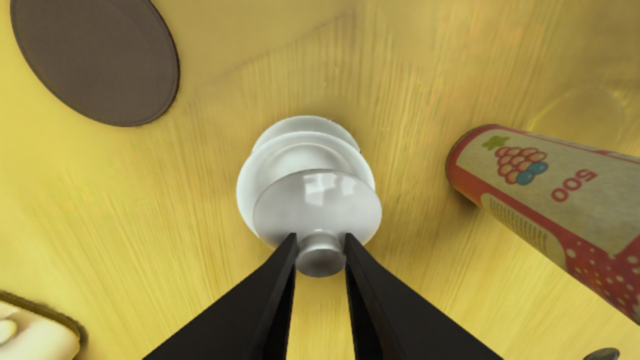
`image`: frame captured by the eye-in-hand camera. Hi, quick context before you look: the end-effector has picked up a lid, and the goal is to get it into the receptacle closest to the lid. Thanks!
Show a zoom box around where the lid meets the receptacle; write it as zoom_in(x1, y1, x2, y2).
zoom_in(210, 30, 500, 320)
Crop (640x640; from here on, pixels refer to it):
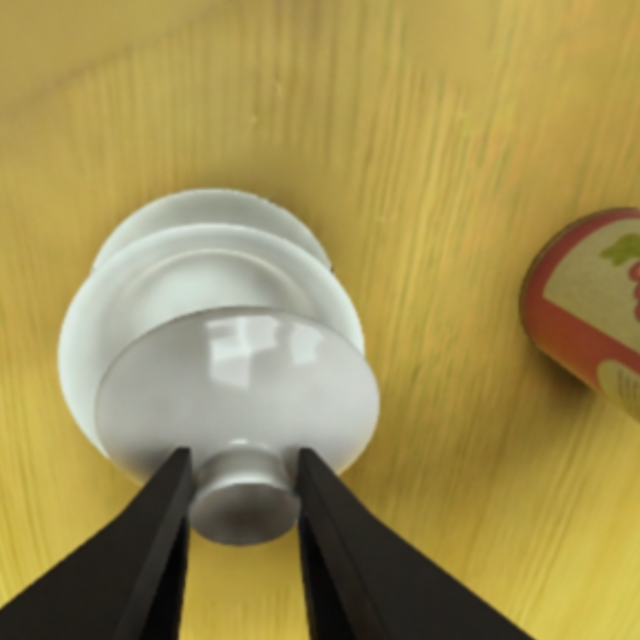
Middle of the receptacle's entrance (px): (213, 375)
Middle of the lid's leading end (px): (238, 420)
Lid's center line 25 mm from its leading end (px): (244, 501)
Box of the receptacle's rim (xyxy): [69, 234, 354, 485]
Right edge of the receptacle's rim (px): (354, 367)
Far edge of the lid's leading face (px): (241, 503)
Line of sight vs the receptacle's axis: 30°
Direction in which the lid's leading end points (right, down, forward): [-0.06, -0.59, 0.80]
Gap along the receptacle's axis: 14.5 mm
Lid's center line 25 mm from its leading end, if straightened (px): (244, 485)
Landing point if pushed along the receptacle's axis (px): (236, 391)
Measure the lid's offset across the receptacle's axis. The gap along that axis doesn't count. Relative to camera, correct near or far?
Near
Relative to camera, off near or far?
Far
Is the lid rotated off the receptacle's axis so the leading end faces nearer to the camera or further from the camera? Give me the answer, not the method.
Nearer
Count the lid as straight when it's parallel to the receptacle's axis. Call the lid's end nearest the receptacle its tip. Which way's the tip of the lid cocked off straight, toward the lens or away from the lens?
Toward
